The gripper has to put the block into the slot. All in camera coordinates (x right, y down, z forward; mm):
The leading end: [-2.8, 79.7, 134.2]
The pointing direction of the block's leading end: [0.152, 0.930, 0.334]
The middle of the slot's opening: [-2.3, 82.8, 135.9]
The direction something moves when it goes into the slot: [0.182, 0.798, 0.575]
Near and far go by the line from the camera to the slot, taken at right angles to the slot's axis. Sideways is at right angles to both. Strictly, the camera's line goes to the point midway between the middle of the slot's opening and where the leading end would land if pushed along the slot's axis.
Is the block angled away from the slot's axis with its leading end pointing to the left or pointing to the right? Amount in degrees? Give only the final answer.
8 degrees left
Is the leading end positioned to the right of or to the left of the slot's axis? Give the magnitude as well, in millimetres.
0 mm
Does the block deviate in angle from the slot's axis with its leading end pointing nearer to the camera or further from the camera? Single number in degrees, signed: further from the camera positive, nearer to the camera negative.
-14
